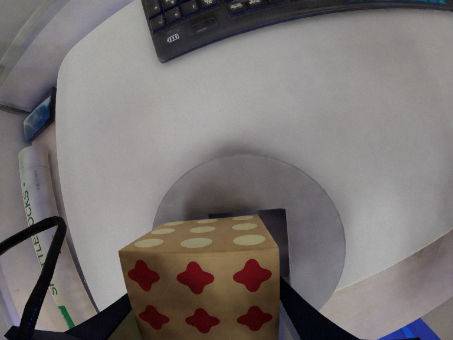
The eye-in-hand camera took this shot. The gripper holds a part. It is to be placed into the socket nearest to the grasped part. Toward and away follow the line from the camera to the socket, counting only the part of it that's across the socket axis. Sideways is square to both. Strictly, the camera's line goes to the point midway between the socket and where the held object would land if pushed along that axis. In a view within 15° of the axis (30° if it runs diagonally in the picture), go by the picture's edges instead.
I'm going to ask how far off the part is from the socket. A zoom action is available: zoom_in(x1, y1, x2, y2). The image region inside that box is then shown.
zoom_in(100, 90, 350, 340)
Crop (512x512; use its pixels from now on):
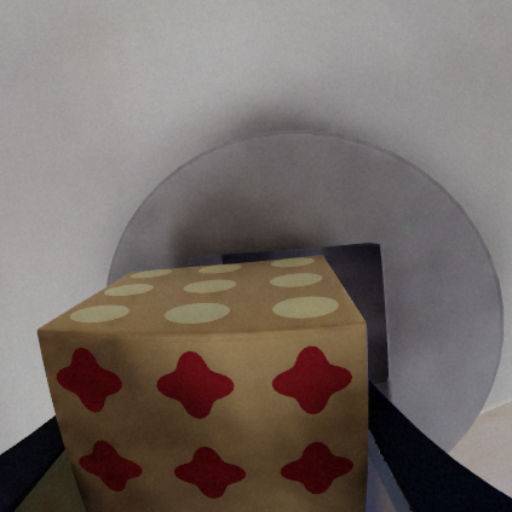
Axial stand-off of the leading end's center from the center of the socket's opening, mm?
6.5 mm
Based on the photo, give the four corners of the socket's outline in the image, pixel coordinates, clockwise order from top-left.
(184, 256), (382, 239), (393, 425), (209, 427)
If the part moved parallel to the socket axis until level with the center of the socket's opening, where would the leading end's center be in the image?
(241, 346)
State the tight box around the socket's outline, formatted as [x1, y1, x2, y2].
[184, 239, 393, 427]
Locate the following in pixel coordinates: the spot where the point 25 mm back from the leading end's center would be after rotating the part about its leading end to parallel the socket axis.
(205, 387)
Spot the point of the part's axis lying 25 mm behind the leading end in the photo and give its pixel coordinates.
(226, 393)
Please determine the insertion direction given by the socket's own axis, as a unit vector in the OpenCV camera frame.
[0.24, 0.06, 0.97]
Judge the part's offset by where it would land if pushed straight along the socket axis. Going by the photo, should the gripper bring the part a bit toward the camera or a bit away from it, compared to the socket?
A bit toward the camera, 8.9 mm.
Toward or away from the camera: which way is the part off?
Away from the camera
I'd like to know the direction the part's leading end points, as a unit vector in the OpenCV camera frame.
[0.03, 0.03, 1.00]
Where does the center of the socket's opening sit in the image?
(289, 346)
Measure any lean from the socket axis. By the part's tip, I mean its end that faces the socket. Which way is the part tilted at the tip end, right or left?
Left
